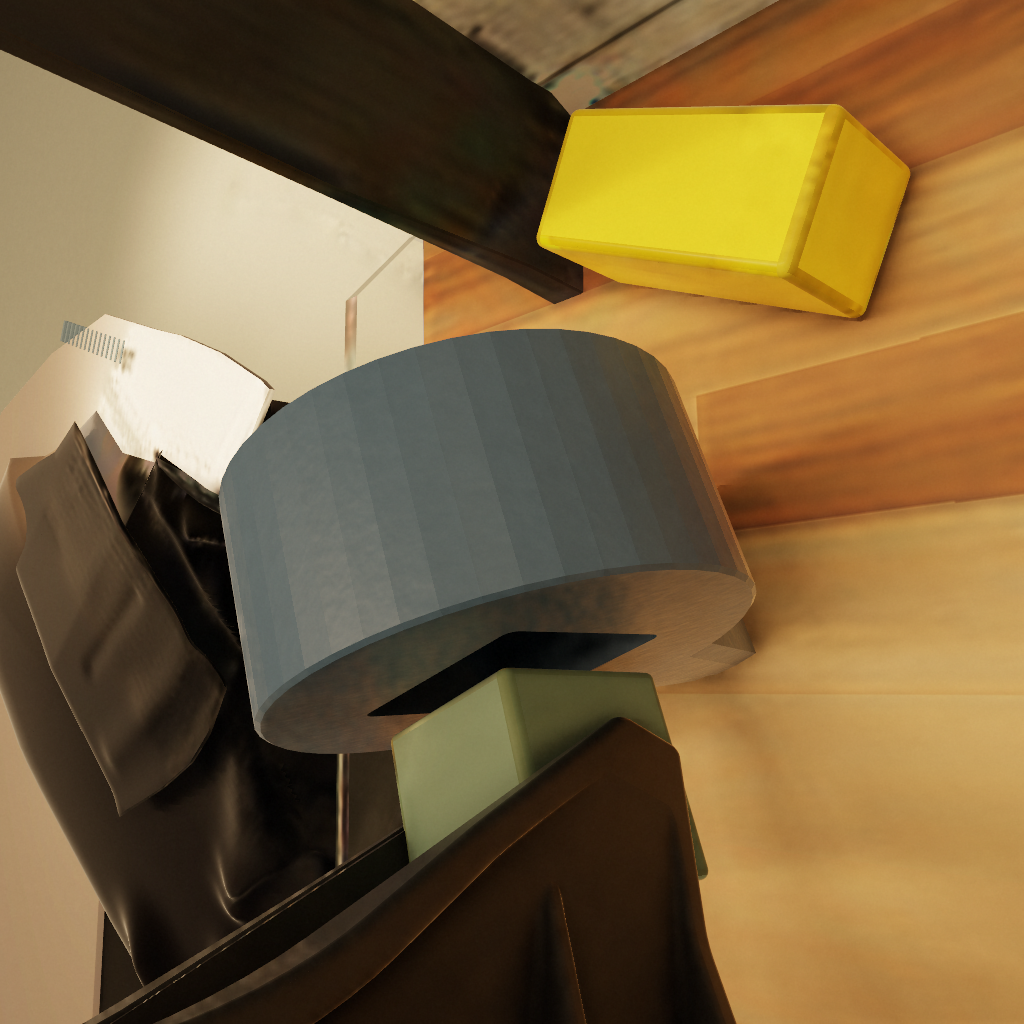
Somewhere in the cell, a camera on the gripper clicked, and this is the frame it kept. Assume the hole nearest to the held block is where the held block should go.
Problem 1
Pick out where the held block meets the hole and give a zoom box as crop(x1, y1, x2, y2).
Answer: crop(190, 370, 710, 890)
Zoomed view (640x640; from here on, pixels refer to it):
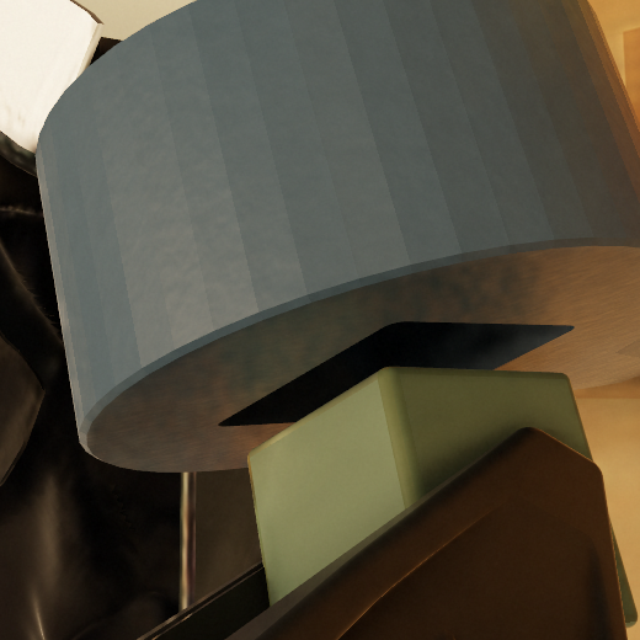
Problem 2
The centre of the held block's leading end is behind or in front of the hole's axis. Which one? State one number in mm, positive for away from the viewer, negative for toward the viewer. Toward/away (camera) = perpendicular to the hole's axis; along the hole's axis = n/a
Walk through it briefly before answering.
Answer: Leading end at (405, 410), hole at (398, 376)
Gap along the axis ≈ 3.9 mm
Pushed straight in, it lands at (397, 380)
Its miss has a component of 3.5 px away from the viewer
Scale that way ≈ 1.93 px/mm
Offset = 3.5 / 1.93 = 1.8 mm
Final answer: +1.8
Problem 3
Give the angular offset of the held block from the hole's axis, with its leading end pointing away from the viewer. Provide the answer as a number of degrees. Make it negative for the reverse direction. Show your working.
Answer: If it were straight, the held block would be seen about 78° from end-on
It's seen about 75° from end-on
Its rear end leans 78 - 75 = 3° toward the viewer, so its leading end points away from the viewer
Final answer: +3
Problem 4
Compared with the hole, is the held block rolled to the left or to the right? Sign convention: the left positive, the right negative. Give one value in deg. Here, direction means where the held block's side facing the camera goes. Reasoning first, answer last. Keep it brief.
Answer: Across its leading end, its midline runs from (306, 410) to (492, 410)
Matched to the hole, that would run from (313, 406) to (486, 413)
So it's rolled about 5° to the left
Final answer: +5
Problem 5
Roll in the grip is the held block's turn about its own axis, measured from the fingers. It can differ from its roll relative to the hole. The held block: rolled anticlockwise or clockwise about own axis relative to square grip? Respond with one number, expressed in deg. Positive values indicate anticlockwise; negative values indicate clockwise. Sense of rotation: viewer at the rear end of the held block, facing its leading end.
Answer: +4
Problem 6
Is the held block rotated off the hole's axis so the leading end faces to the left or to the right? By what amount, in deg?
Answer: right, 3°
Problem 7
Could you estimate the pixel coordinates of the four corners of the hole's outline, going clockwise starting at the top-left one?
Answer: (210, 428), (393, 321), (581, 325), (401, 416)
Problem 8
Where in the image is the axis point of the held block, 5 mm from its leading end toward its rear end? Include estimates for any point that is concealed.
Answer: (414, 450)
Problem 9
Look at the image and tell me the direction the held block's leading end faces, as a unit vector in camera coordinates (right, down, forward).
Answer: [-0.21, -0.87, 0.44]
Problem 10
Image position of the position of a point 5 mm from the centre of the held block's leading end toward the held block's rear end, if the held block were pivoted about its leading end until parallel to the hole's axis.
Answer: (416, 450)
